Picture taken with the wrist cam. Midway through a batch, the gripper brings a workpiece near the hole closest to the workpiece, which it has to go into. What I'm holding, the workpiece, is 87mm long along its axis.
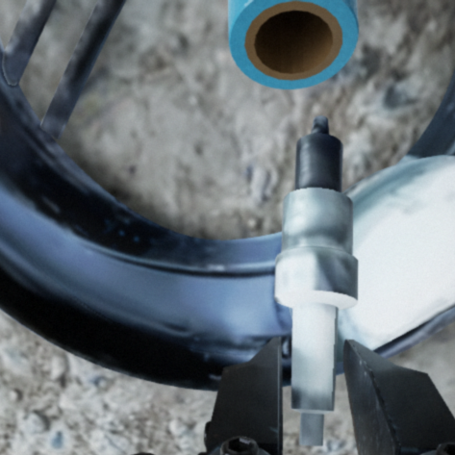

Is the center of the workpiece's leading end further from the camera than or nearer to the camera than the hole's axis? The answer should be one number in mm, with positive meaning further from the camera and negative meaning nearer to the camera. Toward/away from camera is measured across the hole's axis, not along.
-5.9
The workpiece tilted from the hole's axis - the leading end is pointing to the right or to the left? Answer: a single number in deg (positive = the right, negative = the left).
4
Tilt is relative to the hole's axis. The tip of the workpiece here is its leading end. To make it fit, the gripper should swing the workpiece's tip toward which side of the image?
Left
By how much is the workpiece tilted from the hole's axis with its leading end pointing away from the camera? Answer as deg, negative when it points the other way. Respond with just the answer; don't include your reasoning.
-1
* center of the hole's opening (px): (293, 44)
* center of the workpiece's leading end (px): (320, 120)
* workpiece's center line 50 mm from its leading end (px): (316, 302)
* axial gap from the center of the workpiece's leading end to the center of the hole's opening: 28.5 mm
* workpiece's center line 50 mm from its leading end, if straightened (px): (328, 301)
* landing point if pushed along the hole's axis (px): (316, 24)
